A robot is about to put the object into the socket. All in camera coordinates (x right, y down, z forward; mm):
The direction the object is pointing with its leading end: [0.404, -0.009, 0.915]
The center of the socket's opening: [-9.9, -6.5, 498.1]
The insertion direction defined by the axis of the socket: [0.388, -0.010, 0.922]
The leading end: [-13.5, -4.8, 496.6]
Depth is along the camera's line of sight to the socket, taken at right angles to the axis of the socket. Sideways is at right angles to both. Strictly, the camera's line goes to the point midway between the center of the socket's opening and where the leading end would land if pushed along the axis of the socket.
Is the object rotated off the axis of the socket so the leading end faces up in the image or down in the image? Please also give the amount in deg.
0.0°

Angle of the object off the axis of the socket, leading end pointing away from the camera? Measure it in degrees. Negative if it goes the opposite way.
-1.0

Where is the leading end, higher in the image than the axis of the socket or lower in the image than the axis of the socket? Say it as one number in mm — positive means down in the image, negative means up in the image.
+2

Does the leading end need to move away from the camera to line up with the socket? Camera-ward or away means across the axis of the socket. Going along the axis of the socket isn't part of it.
No
